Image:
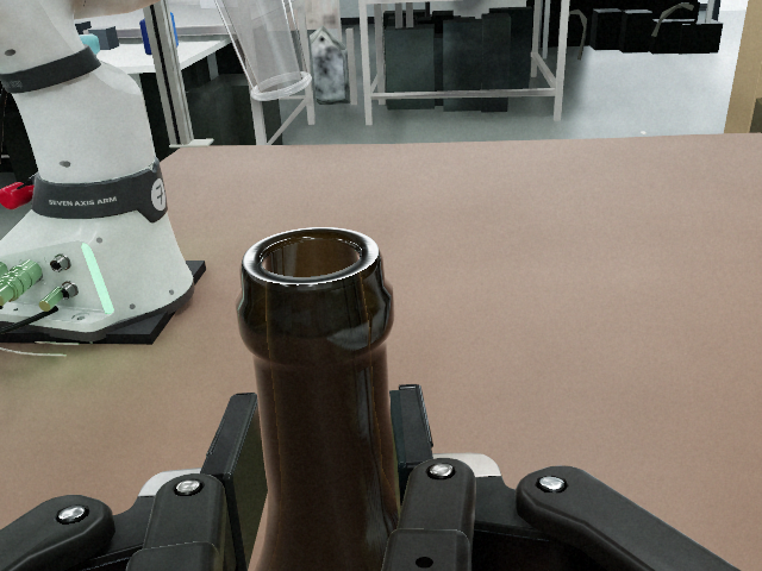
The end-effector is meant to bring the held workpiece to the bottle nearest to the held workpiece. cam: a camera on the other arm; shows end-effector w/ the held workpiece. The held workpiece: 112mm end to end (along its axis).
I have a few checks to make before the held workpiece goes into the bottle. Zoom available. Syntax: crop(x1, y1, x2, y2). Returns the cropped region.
crop(150, 0, 530, 380)
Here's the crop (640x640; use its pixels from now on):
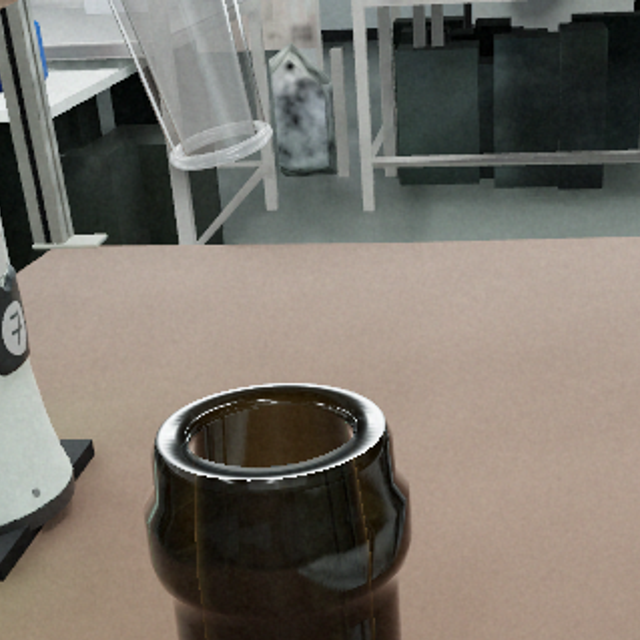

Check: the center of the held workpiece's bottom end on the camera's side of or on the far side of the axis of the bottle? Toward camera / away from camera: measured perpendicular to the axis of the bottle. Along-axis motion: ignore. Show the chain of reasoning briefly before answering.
Lower end at (223, 151), bottle at (271, 428)
Gap along the axis ≈ 30.9 mm
Pushed straight in, it lands at (250, 397)
Its miss has a component of 33.2 px away from the camera
Scale that way ≈ 3.2 px/mm
Offset = 33.2 / 3.2 = 10.4 mm
=> Far side

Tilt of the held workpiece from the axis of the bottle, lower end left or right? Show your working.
Lower end at (223, 151)
10 mm back along its center line: (195, 65)
If it were straight, that would be at (213, 60)
The difference has a component of 18.4 px left
At about 9.03 px/mm, that's 18.4 / 9.03 = 2.0 mm
Its rear end leans asin(2.0 / 10) = 12° that way, so its lower end points right
=> Right

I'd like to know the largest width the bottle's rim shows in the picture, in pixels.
167 px

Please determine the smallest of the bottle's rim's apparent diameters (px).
69 px

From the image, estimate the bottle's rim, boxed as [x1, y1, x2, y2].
[187, 395, 354, 465]

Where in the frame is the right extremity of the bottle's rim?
(354, 420)

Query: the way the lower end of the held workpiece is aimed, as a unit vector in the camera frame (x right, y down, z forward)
[0.24, 0.81, 0.53]
